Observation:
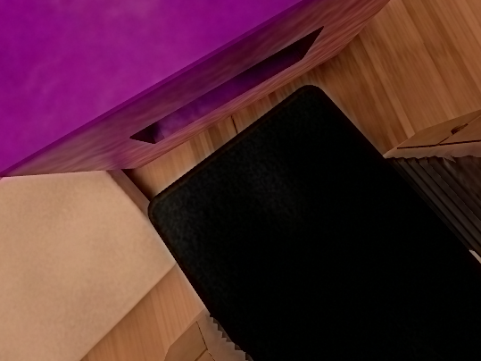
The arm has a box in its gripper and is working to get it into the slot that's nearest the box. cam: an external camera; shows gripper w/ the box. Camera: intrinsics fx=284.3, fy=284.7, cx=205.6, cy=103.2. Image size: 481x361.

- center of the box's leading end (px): (227, 144)
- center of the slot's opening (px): (228, 92)
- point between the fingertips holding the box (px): (312, 255)
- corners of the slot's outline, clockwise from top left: (127, 138), (325, 24), (301, 59), (155, 144)
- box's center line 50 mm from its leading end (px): (336, 287)
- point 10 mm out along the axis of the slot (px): (244, 119)
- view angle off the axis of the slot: 78°
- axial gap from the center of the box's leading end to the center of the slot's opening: 13.7 mm
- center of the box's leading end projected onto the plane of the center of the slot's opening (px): (206, 108)

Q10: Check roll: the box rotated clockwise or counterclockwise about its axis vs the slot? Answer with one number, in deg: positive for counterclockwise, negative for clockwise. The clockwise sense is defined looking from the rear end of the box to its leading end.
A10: -6

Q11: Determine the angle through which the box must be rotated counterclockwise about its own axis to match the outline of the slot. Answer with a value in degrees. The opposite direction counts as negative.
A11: +6

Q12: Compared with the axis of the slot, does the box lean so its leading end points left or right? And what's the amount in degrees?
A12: left, 8°

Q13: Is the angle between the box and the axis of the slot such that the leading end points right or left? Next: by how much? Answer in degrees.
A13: left, 8°

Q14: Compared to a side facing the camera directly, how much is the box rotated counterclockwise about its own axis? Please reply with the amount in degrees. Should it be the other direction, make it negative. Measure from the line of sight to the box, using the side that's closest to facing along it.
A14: -7
